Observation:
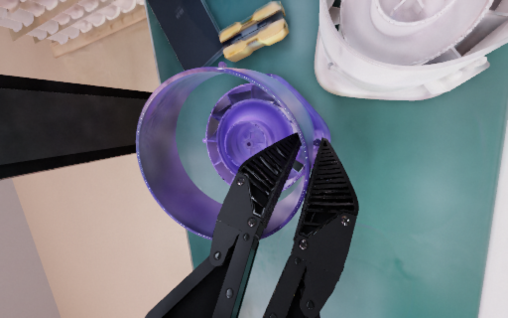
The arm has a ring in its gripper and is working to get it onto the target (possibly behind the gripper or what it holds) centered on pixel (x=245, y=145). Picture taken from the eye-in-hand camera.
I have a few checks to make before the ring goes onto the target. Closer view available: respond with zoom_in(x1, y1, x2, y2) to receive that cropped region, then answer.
zoom_in(120, 30, 380, 290)
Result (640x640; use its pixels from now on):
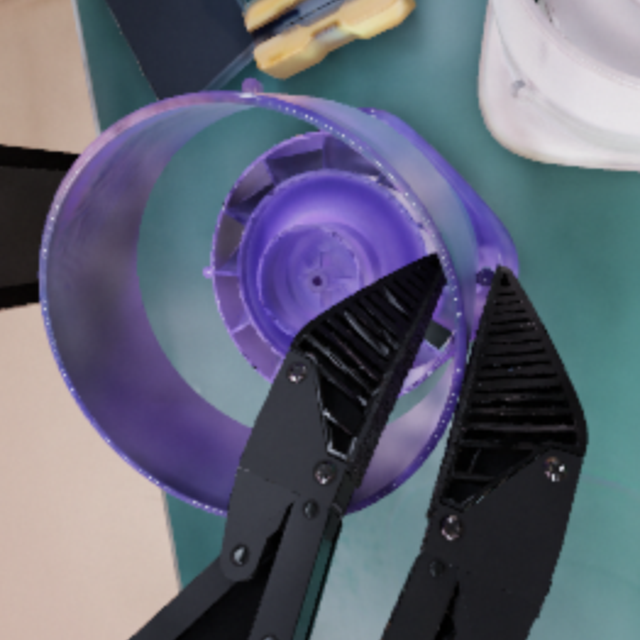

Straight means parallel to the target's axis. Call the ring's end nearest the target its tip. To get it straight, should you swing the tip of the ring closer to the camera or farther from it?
closer

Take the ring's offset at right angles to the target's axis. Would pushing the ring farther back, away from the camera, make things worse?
No

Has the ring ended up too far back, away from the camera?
No

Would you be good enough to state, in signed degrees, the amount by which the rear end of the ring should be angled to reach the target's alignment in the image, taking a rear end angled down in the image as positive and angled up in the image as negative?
-8°

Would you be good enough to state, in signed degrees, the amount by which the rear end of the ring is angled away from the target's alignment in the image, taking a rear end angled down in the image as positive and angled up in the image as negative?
+8°
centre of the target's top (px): [308, 284]
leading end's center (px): [290, 291]
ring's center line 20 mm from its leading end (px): [270, 307]
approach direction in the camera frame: [0.39, -0.21, 0.90]
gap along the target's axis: 29.4 mm
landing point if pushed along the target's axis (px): [323, 279]
